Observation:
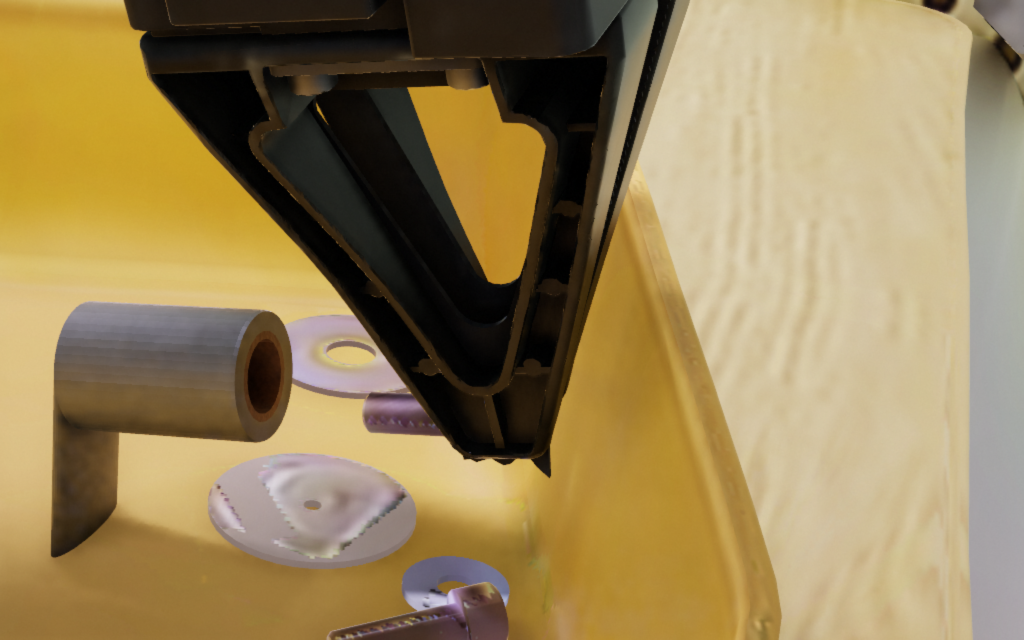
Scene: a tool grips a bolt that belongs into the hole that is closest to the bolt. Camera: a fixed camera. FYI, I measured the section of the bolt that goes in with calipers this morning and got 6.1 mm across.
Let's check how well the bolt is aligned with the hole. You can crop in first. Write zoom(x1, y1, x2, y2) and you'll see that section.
zoom(240, 250, 520, 530)
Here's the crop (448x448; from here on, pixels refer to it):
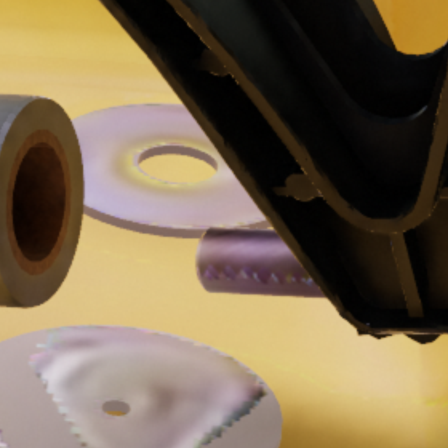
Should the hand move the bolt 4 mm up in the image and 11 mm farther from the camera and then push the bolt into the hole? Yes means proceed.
No. That move goes the wrong way. Move the bolt 4 mm up in the image and 11 mm closer to the camera. Then slide it straight in.
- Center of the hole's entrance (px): [39, 202]
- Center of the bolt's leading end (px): [205, 259]
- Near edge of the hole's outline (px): [12, 200]
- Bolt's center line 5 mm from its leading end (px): [255, 261]
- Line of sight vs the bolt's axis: 68.0 deg
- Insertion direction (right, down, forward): [-0.94, -0.05, 0.33]
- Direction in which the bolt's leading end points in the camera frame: [-0.95, -0.03, 0.31]
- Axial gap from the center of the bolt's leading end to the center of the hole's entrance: 12 mm
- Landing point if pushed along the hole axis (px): [85, 251]
